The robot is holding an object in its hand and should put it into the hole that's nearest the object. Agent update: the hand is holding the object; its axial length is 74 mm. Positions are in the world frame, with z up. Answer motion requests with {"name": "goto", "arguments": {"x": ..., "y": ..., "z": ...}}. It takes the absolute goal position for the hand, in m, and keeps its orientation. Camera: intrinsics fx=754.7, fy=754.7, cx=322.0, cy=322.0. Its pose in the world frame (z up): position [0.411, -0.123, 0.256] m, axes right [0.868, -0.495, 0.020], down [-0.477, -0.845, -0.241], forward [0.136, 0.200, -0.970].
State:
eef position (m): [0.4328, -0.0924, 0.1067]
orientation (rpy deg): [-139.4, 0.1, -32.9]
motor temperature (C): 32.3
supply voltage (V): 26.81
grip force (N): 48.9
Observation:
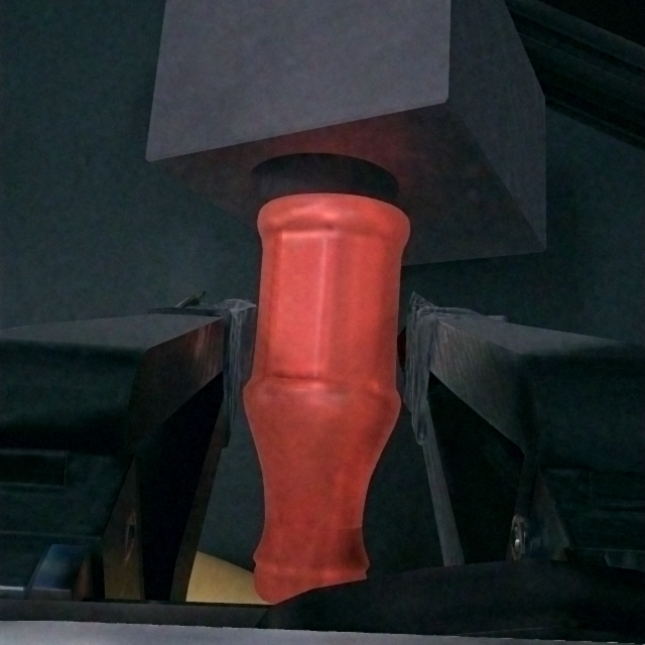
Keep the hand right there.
{"name": "goto", "arguments": {"x": 0.4328, "y": -0.0924, "z": 0.1067}}
